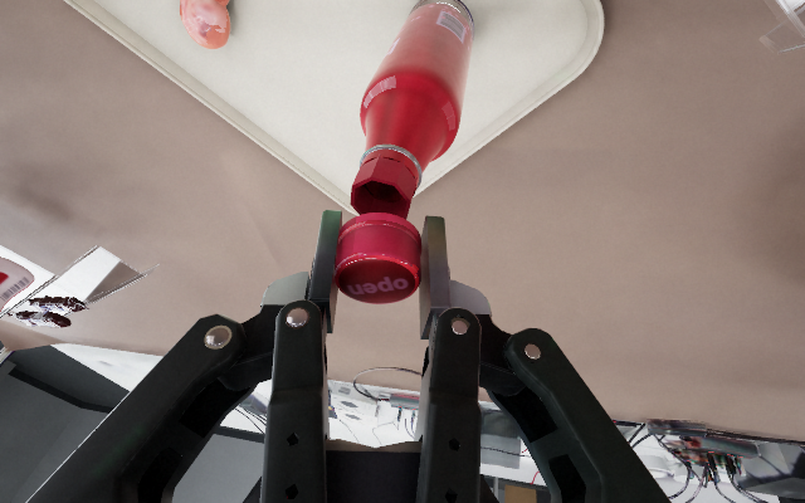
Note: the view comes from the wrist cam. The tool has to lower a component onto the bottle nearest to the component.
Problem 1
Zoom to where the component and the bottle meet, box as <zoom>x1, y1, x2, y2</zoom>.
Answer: <zoom>300, 140, 470, 310</zoom>
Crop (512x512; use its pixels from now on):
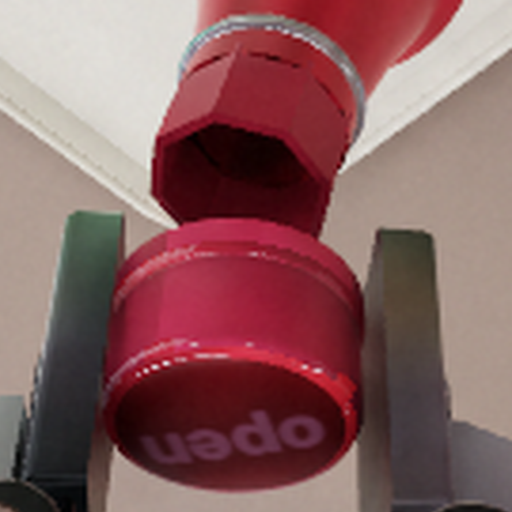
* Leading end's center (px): (238, 308)
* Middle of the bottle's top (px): (239, 190)
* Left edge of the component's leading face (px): (112, 285)
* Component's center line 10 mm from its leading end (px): (234, 376)
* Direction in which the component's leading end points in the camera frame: [0.01, -0.76, 0.65]
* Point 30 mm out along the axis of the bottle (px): (174, 373)
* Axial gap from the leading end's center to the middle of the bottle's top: 17.0 mm
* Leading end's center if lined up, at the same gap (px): (204, 287)
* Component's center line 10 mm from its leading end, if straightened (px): (217, 374)
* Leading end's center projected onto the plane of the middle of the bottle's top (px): (269, 211)
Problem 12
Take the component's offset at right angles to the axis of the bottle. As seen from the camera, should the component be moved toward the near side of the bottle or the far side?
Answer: near
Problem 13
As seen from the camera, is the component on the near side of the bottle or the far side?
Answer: far
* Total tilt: 11°
